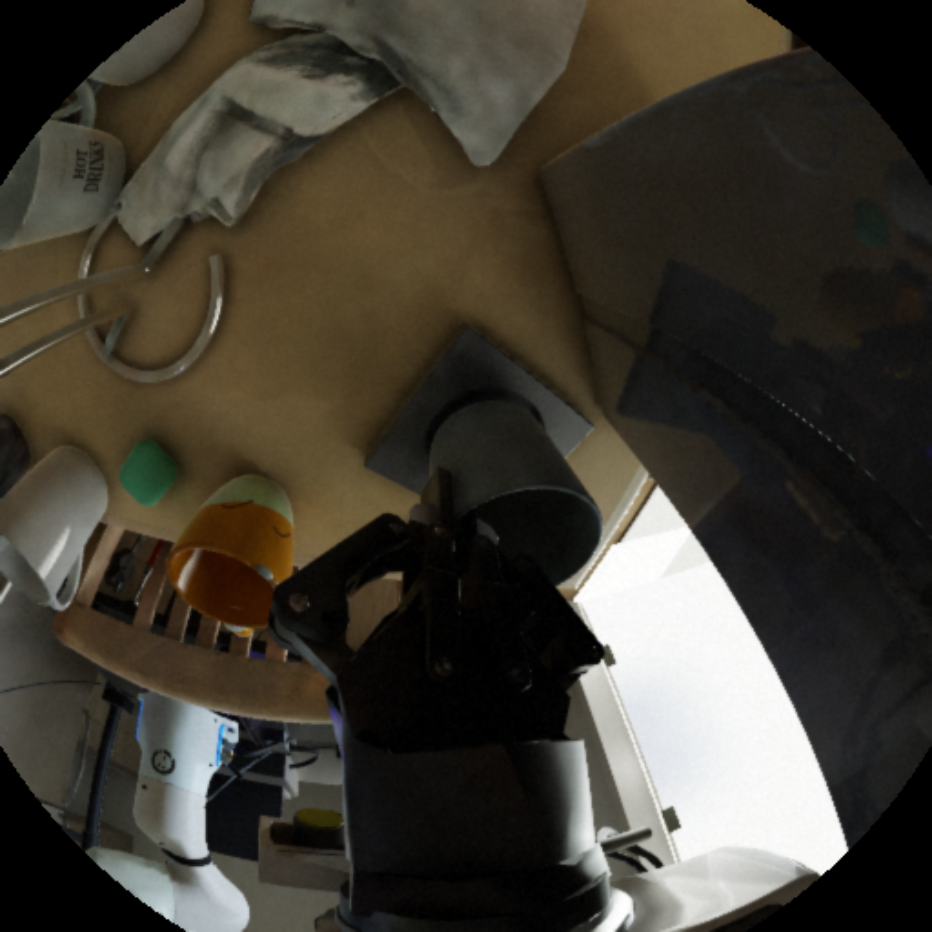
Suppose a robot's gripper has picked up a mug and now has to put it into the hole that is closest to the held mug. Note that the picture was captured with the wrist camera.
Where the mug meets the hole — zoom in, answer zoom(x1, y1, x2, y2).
zoom(380, 370, 620, 610)
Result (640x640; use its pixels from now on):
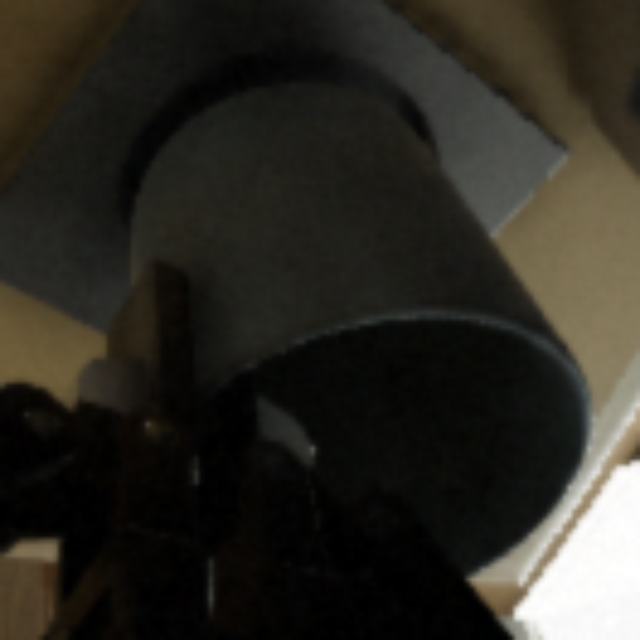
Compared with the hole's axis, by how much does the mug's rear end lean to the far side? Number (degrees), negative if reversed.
+2.6
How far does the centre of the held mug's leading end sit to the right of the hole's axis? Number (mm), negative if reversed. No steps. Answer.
-0.5
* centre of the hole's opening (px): (283, 202)
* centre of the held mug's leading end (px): (287, 219)
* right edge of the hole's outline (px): (437, 144)
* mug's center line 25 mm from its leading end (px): (307, 280)
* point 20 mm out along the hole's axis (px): (299, 244)
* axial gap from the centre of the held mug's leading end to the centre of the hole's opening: 7.7 mm
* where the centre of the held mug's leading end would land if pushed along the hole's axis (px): (281, 204)
